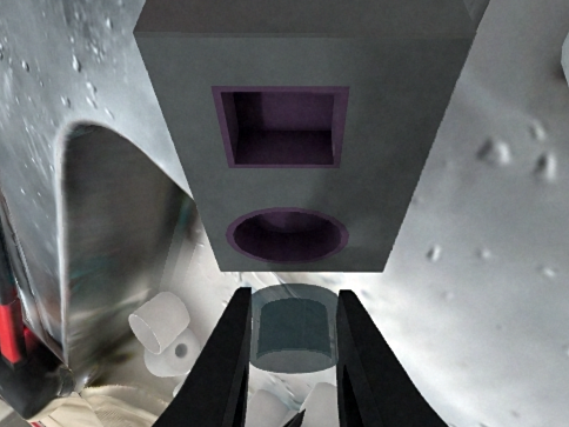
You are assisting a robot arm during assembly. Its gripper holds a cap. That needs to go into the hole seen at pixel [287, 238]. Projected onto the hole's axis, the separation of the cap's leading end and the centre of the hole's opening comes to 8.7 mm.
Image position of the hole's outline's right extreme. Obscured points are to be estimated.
(341, 239)

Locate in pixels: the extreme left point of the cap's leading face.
(245, 302)

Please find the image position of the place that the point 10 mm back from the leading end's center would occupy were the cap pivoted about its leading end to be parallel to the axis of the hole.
(293, 347)

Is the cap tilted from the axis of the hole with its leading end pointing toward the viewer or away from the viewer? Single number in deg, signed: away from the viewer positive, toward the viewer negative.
3

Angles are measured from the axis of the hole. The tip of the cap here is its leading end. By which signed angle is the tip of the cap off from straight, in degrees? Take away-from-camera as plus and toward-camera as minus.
+3°

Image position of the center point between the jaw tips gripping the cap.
(294, 305)

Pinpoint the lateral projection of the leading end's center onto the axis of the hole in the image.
(286, 277)

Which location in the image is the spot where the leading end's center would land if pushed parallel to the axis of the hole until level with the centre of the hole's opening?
(294, 267)

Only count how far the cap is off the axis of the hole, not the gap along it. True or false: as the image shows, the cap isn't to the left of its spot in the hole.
True

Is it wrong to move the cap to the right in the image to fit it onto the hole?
Yes

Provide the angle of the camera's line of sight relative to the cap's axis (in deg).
68

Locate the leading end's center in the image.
(294, 302)

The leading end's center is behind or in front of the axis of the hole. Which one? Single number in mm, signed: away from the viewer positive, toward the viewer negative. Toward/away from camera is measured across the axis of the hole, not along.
15.7

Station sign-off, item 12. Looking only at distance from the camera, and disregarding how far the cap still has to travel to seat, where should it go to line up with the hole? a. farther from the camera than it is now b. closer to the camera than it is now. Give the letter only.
b
